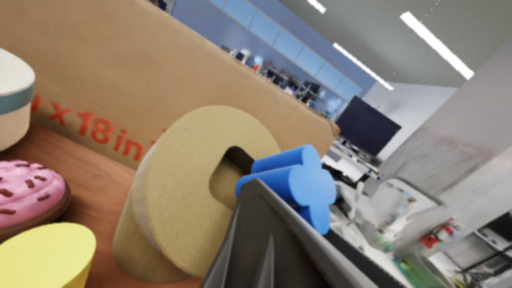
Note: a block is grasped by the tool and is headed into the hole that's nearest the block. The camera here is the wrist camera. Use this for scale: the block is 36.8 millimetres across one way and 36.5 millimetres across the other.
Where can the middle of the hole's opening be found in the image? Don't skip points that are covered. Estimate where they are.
(240, 179)
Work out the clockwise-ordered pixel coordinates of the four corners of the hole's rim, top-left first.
(232, 140), (267, 172), (249, 222), (201, 190)
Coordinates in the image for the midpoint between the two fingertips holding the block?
(272, 194)
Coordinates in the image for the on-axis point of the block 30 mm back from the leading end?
(299, 187)
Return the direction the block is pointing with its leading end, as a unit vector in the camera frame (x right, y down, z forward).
[-0.66, 0.28, 0.70]
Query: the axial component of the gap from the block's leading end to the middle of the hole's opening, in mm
5.3 mm
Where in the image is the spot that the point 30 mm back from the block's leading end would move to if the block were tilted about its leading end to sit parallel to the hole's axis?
(300, 188)
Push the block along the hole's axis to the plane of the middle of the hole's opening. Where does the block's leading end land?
(256, 191)
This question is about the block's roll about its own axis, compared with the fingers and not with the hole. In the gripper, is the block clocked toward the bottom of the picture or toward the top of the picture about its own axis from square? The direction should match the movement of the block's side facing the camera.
up
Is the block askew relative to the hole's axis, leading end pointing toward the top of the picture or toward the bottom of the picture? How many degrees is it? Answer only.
down, 1°
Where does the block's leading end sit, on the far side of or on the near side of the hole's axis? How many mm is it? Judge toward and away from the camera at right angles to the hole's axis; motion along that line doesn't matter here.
far side, 12.9 mm
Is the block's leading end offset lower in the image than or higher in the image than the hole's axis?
lower
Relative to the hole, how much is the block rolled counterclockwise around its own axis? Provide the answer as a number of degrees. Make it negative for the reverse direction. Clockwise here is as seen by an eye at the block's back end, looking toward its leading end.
-15
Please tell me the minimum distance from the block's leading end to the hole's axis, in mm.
15.8 mm
